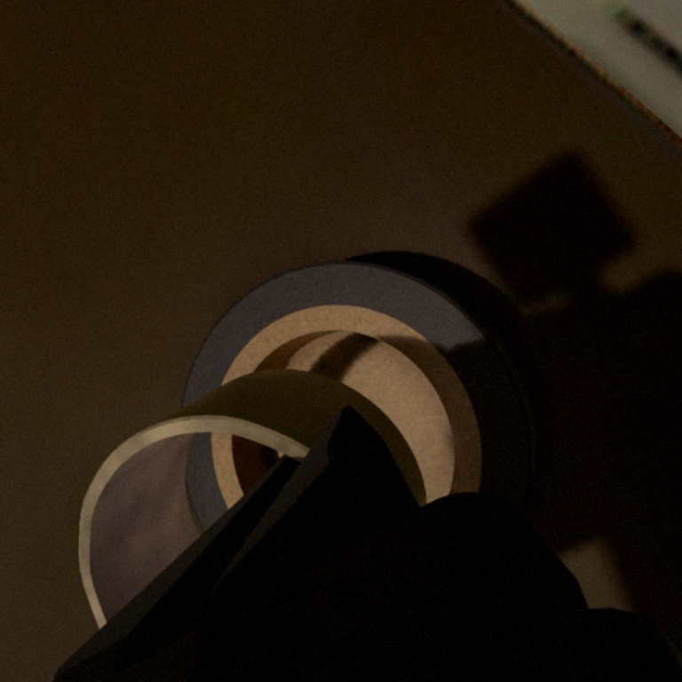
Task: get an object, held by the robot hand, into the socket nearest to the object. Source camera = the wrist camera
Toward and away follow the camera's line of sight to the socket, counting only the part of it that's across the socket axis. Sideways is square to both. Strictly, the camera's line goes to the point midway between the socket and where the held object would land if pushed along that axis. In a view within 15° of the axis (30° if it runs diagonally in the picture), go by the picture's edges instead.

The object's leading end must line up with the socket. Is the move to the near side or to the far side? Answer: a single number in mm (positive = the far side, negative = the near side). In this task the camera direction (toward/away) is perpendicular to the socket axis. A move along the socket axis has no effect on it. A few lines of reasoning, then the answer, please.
Leading end at [293, 498], socket at [334, 448]
Gap along the axis ≈ 33.7 mm
Pushed straight in, it lands at [332, 472]
Its miss has a component of 13.8 px to the far side
Scale that way ≈ 2.46 px/mm
Offset = 13.8 / 2.46 = 5.6 mm
Final answer: -5.6
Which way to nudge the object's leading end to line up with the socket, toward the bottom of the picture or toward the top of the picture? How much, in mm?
up, 7.0 mm
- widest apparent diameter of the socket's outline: 241 px
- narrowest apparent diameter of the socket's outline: 217 px
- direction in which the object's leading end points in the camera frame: [0.26, -0.19, 0.95]
